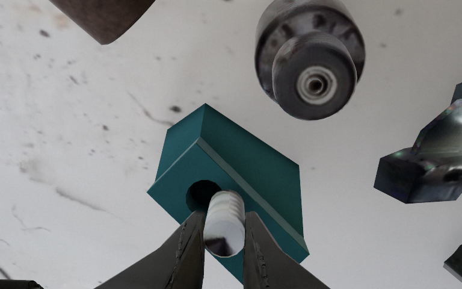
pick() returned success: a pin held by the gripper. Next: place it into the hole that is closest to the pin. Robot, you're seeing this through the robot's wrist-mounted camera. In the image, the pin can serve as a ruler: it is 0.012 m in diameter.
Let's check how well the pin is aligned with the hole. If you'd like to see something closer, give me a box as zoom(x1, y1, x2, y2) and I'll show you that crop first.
zoom(150, 120, 300, 270)
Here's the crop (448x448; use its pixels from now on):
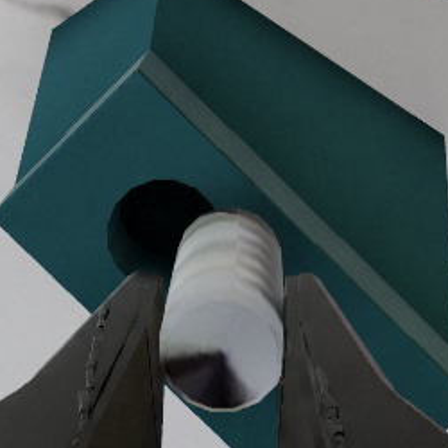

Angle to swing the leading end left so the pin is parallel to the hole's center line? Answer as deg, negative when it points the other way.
0

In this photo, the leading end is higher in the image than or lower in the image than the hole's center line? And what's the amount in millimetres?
0.7 mm lower

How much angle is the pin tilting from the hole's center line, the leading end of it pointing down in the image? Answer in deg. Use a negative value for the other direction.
1

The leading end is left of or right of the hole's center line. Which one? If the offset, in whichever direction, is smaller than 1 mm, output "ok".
right

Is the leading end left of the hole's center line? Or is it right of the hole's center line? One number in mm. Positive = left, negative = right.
-8.1
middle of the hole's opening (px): [164, 235]
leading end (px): [229, 254]
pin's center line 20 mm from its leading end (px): [225, 302]
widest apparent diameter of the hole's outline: 116 px
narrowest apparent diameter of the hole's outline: 110 px
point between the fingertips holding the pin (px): [220, 259]
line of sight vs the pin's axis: 14°
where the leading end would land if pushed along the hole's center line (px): [231, 241]
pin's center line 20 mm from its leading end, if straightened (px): [224, 305]
